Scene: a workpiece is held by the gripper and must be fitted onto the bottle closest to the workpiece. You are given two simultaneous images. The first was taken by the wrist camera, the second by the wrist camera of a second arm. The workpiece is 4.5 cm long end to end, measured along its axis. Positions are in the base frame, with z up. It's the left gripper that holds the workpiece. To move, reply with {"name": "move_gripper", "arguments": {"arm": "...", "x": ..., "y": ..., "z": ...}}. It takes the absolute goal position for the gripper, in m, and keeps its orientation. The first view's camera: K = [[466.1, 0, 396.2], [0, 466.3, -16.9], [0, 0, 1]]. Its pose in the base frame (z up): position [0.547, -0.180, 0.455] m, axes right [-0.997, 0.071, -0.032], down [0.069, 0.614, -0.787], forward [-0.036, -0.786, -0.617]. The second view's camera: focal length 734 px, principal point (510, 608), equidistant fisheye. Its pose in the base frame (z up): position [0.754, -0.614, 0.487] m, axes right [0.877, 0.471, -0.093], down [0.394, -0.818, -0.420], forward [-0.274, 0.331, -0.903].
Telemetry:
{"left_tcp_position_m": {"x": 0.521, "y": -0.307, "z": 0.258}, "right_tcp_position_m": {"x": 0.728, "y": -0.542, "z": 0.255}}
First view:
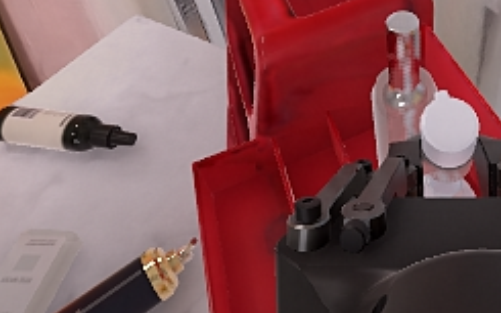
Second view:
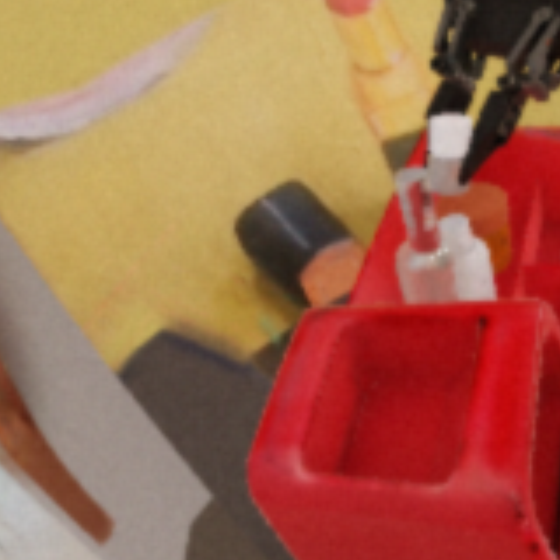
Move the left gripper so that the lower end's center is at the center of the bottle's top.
{"name": "move_gripper", "arguments": {"arm": "left", "x": 0.521, "y": -0.309, "z": 0.233}}
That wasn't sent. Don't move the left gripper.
{"name": "move_gripper", "arguments": {"arm": "left", "x": 0.521, "y": -0.307, "z": 0.258}}
